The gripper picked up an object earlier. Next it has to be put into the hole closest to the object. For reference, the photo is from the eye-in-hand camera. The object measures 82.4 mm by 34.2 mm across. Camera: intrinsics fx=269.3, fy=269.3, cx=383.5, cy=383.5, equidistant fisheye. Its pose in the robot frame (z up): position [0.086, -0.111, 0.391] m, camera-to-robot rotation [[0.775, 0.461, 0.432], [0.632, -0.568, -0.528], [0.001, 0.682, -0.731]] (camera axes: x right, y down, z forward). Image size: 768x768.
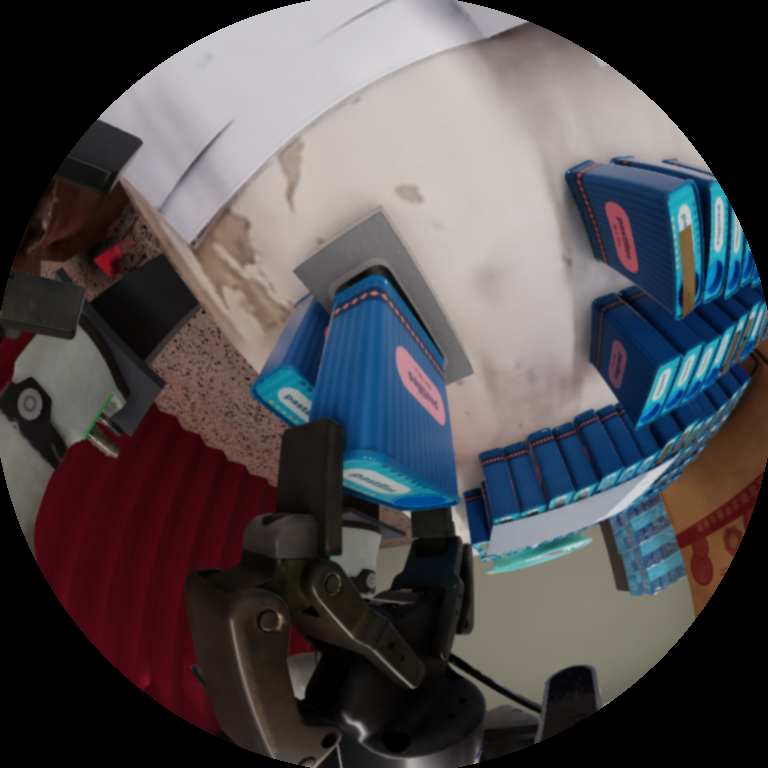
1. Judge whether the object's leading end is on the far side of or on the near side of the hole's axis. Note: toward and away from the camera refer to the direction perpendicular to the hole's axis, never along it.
near side
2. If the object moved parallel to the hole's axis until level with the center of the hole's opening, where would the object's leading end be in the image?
x=393, y=328
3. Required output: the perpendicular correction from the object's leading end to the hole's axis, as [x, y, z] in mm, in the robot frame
[1.2, -1.0, 0.0]
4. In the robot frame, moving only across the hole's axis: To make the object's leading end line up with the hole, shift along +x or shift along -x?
+x
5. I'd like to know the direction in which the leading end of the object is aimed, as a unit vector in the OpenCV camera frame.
[0.02, -0.80, 0.60]
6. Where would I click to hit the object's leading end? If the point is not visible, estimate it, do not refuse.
x=394, y=334
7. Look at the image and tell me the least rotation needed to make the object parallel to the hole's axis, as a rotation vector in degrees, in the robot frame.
[-8, -5, 0]
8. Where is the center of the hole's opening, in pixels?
x=394, y=330
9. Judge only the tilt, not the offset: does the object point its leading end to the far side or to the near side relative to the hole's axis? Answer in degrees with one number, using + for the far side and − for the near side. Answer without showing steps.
-10
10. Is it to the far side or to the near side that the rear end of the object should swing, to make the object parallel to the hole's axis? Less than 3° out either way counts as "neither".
near side
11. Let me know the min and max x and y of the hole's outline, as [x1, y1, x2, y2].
[334, 265, 443, 380]
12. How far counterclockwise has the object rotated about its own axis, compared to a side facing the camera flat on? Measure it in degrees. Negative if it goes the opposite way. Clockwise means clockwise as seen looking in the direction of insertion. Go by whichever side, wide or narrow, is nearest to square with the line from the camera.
31
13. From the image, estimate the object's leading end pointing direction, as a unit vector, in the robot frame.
[-0.09, 0.15, -0.98]
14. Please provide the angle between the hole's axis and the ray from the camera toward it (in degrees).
32°
